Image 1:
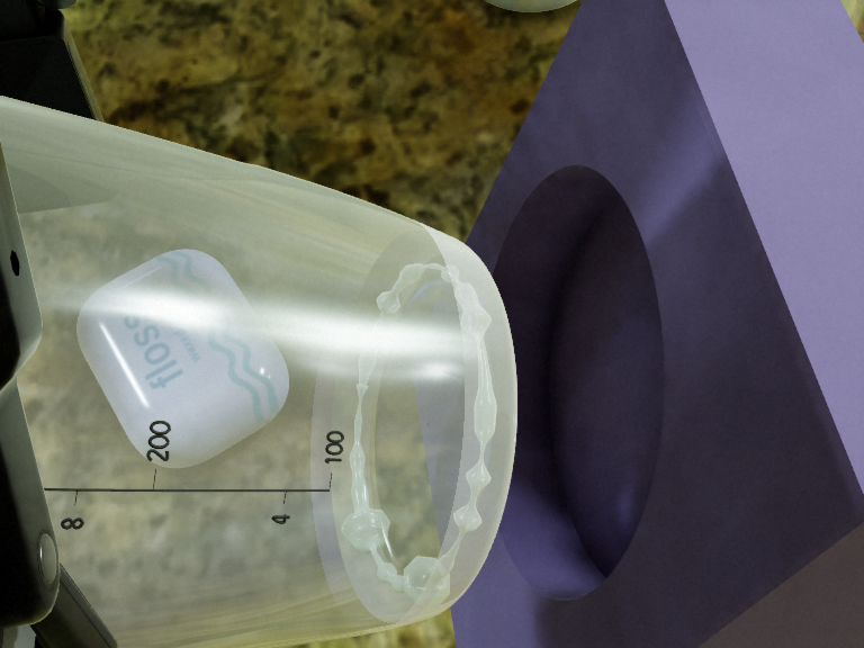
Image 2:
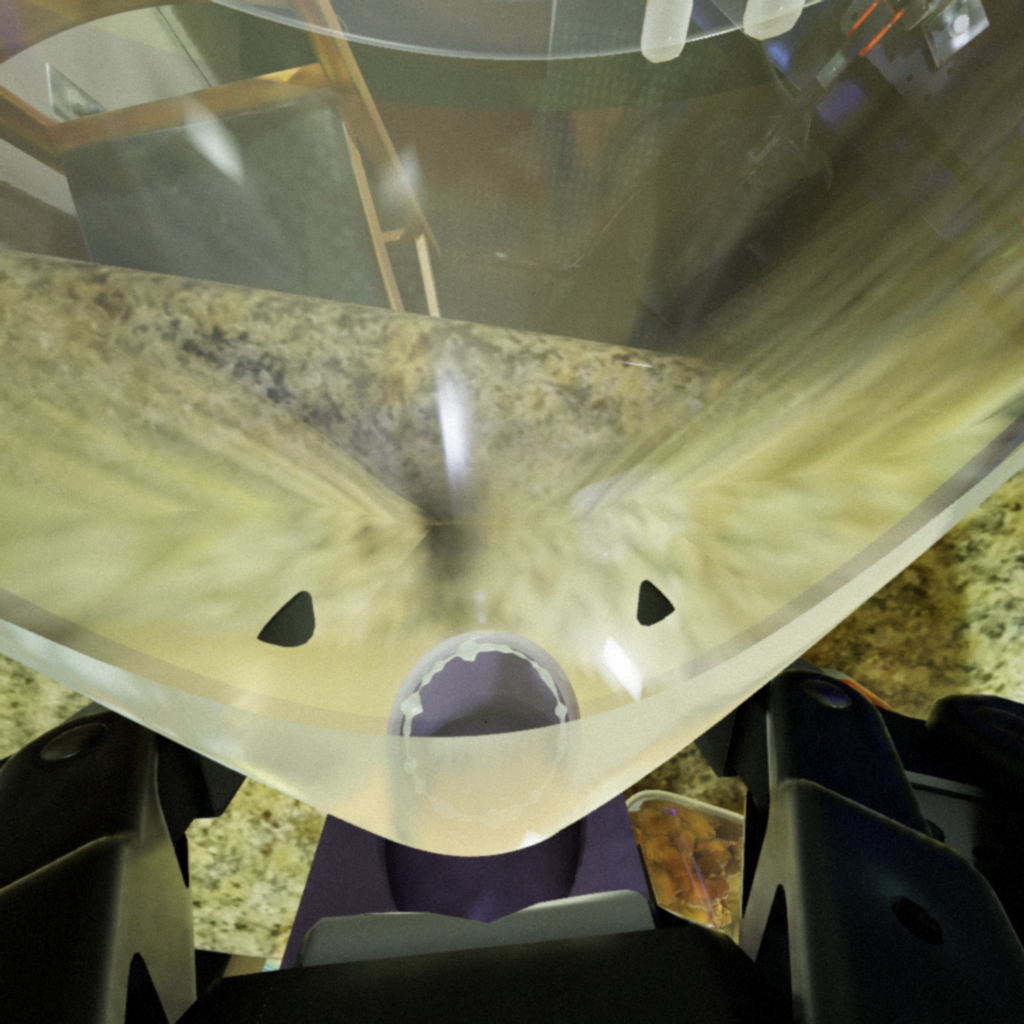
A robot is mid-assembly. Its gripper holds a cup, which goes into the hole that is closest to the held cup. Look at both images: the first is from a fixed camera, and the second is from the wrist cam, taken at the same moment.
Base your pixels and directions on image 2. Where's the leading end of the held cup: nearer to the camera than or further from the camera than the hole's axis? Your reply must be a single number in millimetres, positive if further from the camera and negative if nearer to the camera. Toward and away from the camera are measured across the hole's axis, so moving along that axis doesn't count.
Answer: 16
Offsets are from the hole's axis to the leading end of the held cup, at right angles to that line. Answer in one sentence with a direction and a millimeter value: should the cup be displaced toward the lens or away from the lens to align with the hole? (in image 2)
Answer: It should be displaced 16 mm toward the lens.
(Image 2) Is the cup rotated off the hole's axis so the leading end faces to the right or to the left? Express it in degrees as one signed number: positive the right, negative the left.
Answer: 1
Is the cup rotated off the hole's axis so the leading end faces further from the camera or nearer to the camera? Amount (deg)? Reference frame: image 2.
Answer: Further, 6 deg
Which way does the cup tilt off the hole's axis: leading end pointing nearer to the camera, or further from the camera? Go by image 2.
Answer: Further
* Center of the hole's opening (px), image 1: (553, 381)
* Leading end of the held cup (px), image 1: (437, 426)
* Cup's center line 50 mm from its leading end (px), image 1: (154, 404)
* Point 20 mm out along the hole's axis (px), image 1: (443, 377)
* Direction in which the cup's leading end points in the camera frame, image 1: [0.91, 0.11, 0.40]
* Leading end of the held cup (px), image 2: (485, 723)
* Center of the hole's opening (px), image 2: (484, 793)
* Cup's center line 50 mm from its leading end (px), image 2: (483, 655)
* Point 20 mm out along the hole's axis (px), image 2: (483, 769)
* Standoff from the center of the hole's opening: 16 mm
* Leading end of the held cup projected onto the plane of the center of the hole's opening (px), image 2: (486, 743)
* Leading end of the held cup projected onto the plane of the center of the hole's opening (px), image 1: (520, 428)
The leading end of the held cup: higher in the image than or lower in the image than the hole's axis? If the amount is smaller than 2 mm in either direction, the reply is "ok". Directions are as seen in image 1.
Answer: Lower
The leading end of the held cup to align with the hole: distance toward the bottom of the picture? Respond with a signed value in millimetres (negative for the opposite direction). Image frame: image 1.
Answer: -8
